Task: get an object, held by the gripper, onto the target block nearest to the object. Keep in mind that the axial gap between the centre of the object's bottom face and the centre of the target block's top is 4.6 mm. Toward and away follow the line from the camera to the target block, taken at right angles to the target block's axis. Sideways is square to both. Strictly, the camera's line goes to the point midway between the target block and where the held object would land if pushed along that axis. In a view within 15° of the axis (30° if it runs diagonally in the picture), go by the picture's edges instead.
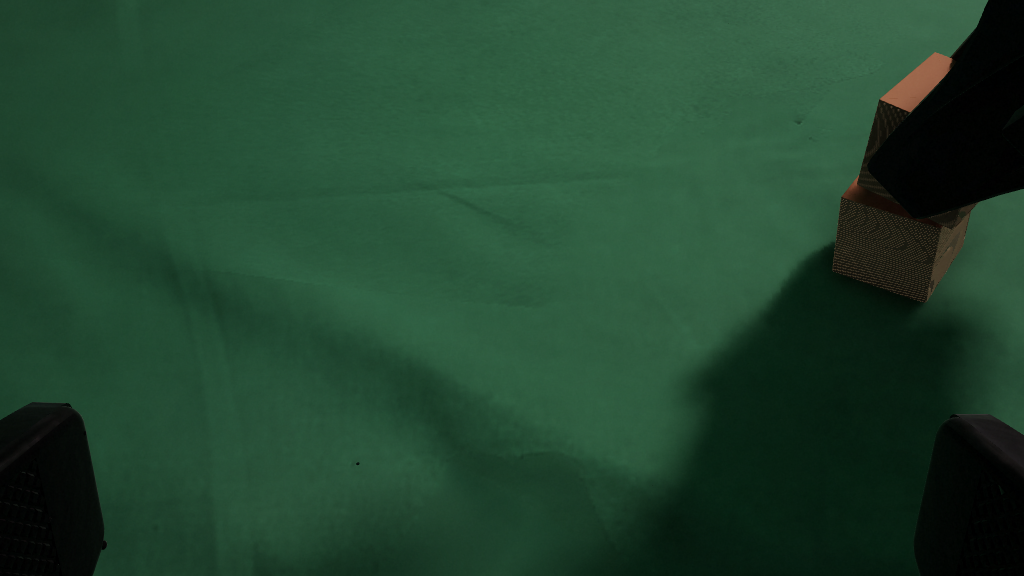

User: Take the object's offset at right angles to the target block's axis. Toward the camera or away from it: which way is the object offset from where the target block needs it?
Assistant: Toward
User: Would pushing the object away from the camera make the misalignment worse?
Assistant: No
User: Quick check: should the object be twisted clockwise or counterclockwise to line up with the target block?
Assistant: counterclockwise
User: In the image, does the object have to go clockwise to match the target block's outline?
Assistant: No.
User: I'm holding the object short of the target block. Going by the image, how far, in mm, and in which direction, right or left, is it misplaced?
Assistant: 5 mm, right
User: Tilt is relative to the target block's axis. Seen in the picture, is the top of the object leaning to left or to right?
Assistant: right
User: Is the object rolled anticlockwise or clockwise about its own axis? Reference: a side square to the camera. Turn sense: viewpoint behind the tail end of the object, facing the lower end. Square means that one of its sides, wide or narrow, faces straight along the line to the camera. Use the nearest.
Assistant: clockwise
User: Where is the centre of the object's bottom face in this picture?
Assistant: [929, 181]
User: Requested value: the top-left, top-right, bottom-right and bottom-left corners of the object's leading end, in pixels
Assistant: [855, 184], [909, 135], [1003, 177], [952, 230]
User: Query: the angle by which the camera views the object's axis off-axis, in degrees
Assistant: 53
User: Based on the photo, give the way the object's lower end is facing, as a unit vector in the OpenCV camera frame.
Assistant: [0.04, 0.70, 0.71]
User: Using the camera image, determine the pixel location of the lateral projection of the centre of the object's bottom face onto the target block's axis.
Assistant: [912, 171]
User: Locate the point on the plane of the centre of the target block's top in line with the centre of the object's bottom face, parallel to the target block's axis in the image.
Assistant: [927, 193]
